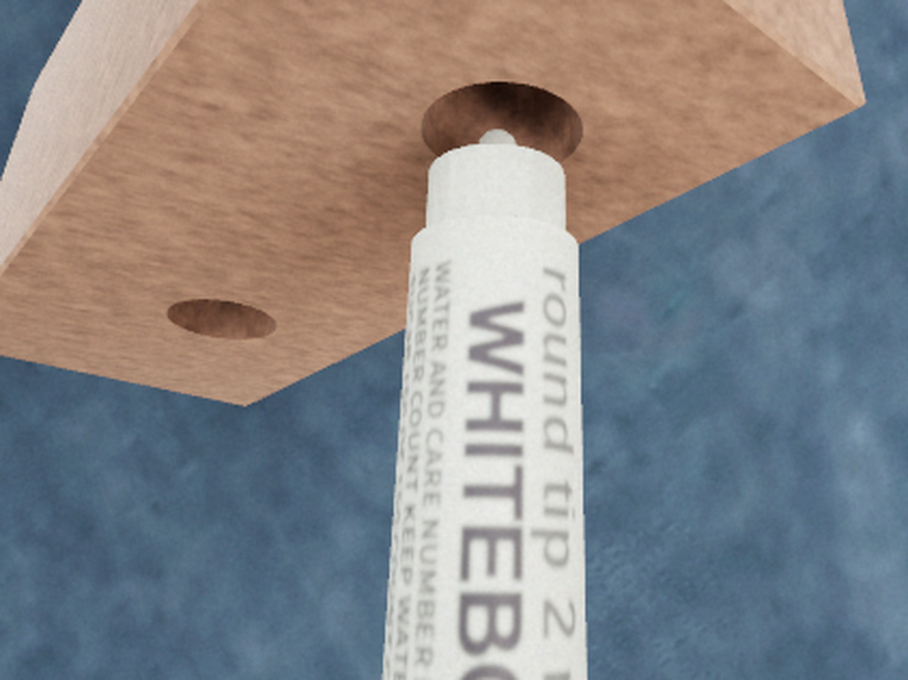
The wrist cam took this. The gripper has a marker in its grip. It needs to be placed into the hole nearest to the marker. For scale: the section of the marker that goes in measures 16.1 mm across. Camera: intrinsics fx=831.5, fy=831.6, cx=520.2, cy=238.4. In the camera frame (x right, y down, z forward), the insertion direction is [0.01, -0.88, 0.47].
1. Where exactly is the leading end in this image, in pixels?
[497, 131]
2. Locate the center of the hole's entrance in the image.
[501, 133]
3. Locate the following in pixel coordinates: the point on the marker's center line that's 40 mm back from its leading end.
[488, 547]
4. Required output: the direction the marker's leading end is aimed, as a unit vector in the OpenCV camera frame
[0.01, -0.92, 0.39]
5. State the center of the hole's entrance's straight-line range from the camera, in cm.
9.0 cm
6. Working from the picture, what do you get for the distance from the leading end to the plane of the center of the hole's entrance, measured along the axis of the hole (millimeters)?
1.9 mm
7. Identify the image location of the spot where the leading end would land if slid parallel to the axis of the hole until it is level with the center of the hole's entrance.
[498, 116]
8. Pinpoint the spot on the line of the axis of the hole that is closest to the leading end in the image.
[501, 147]
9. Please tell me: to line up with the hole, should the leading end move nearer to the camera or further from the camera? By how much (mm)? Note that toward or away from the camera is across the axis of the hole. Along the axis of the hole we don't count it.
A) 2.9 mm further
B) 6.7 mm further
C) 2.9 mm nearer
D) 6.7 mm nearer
A
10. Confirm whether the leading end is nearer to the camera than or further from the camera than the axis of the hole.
nearer
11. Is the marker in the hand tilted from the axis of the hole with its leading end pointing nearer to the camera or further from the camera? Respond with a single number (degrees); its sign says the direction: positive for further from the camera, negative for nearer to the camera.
-5.1
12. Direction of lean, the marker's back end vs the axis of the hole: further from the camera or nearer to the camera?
further
